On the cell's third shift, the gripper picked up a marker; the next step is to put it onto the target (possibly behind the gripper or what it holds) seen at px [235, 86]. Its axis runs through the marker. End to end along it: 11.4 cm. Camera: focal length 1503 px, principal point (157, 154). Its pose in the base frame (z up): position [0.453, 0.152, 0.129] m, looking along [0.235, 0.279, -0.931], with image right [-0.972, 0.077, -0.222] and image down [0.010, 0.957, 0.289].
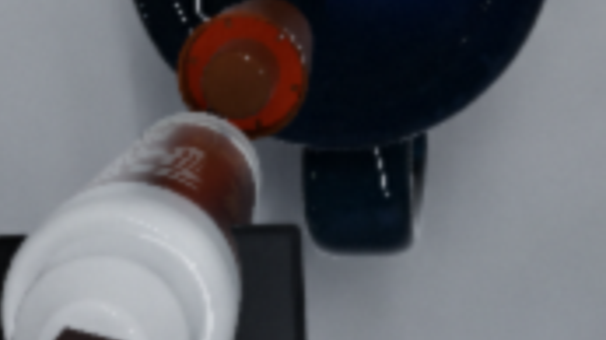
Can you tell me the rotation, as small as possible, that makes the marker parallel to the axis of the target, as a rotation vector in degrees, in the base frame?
[-11, 9, 0]

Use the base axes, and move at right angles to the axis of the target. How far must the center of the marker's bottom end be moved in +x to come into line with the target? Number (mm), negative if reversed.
-3.4

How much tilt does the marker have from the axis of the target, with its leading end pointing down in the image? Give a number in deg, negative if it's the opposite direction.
12

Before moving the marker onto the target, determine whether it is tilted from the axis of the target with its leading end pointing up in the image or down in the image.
down

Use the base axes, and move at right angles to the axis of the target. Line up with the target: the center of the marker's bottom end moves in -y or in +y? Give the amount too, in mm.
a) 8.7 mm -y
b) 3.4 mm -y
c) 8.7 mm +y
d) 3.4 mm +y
a

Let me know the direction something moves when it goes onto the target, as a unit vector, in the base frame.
[0.00, 0.00, -1.00]

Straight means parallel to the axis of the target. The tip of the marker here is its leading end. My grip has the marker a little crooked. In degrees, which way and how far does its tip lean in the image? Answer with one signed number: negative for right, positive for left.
8°

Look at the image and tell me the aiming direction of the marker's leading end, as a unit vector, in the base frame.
[0.15, 0.19, -0.97]

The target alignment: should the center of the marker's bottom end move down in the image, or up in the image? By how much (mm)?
up, 8.9 mm

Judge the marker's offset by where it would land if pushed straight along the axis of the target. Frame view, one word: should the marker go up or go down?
up

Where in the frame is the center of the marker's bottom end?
(193, 179)

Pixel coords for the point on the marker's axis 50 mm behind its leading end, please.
(162, 233)

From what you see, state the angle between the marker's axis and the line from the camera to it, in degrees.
7°

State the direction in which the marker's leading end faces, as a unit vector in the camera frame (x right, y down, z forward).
[0.09, -0.09, 0.99]

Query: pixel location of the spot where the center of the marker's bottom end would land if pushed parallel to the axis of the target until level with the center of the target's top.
(215, 146)
